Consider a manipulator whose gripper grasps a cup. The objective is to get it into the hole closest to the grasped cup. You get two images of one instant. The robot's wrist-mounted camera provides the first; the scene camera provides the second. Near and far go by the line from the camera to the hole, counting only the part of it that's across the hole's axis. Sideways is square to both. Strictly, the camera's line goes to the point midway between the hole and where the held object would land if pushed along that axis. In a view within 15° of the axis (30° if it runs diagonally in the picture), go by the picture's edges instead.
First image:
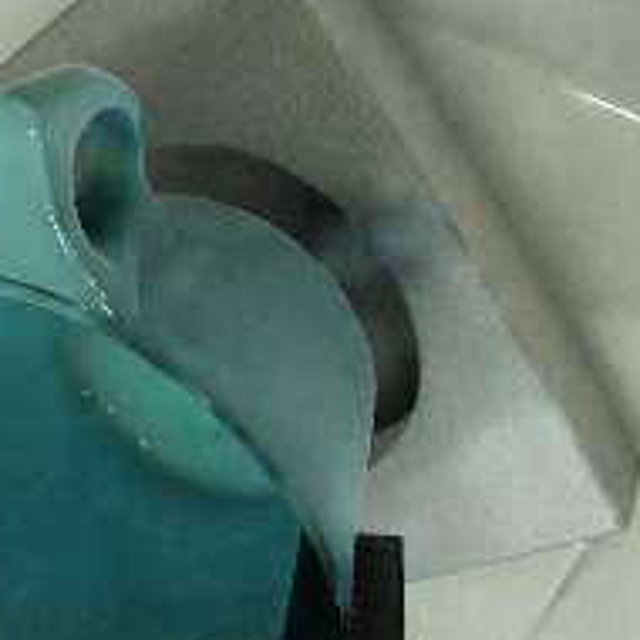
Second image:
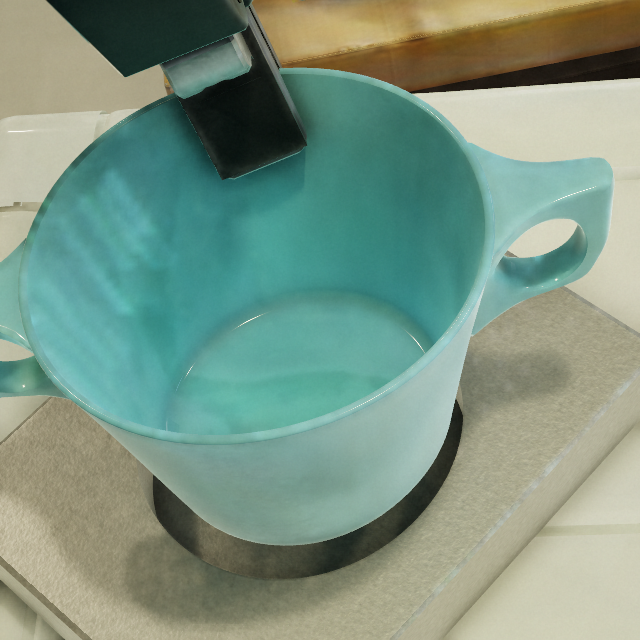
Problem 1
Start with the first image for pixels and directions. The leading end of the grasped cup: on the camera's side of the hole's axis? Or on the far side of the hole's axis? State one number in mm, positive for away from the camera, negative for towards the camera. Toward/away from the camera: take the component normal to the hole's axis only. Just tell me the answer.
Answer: 3.5
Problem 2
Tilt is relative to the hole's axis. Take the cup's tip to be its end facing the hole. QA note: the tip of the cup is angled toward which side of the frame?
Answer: Left
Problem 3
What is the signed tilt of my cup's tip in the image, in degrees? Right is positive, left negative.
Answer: -3°
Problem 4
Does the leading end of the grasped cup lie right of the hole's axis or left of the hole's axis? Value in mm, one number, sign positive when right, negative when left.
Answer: -0.3
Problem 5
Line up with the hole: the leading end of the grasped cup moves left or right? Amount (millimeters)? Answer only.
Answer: Right, 0.3 mm
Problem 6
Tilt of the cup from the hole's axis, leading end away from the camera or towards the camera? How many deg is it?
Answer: Away, 2°
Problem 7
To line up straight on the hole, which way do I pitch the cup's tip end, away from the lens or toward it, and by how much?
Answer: Toward the lens, 2°
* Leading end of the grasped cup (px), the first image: (210, 350)
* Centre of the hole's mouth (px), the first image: (231, 330)
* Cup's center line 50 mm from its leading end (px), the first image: (86, 510)
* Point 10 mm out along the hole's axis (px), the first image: (207, 355)
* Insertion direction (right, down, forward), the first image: [0.43, -0.49, 0.76]
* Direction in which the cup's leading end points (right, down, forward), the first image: [0.36, -0.51, 0.78]
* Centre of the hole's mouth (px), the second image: (299, 424)
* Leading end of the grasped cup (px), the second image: (309, 420)
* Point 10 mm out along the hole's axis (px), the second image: (292, 402)
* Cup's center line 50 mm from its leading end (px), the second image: (271, 283)
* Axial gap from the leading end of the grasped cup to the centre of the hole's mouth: 4.5 mm
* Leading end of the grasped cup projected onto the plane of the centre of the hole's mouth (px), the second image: (311, 430)
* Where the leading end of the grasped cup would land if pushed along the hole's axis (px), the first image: (221, 338)
